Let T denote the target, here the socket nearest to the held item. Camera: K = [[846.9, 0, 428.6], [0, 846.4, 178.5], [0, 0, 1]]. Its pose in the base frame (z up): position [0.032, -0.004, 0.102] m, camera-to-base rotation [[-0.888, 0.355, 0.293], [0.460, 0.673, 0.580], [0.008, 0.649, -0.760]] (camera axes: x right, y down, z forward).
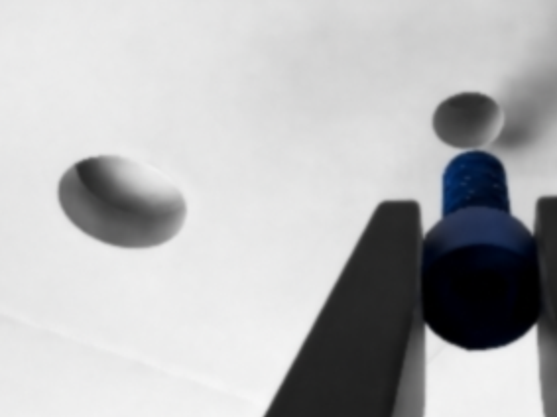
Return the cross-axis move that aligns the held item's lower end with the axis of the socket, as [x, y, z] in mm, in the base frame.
[-1.6, -4.7, 0.0]
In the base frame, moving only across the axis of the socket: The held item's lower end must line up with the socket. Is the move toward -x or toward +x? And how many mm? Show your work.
Move to the right ≈ -0.2 mm, along [-0.93, 0.38, 0.00]
Move further from the camera ≈ -4.9 mm, along [0.38, 0.93, 0.00]
x: -0.2 × -0.93 + -4.9 × 0.38 = -1.7 mm
=> 1.7 mm -x
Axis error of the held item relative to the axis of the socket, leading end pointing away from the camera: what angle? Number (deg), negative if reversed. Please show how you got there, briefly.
If it were straight, the held item would be seen about 41° from end-on
It's seen about 25° from end-on
Its back end leans 41 - 25 = 16° nearer to the camera, so its leading end points further from the camera
=> 16
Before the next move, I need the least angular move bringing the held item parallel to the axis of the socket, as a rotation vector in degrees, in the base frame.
[-14, 5, 0]
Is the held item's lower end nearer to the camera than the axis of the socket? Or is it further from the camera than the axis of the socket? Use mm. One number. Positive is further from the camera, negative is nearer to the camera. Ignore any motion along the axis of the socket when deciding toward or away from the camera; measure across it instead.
4.9
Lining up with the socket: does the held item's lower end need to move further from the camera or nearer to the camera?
nearer
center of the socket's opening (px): (468, 121)
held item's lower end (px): (474, 177)
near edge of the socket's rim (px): (466, 93)
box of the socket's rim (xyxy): [433, 93, 502, 148]
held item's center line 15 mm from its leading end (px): (477, 234)
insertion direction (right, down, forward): [-0.01, -0.65, 0.76]
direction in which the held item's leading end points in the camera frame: [0.03, -0.43, 0.90]
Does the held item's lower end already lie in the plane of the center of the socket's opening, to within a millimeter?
no
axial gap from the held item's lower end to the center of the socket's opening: 5.4 mm
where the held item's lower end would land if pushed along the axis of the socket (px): (472, 151)
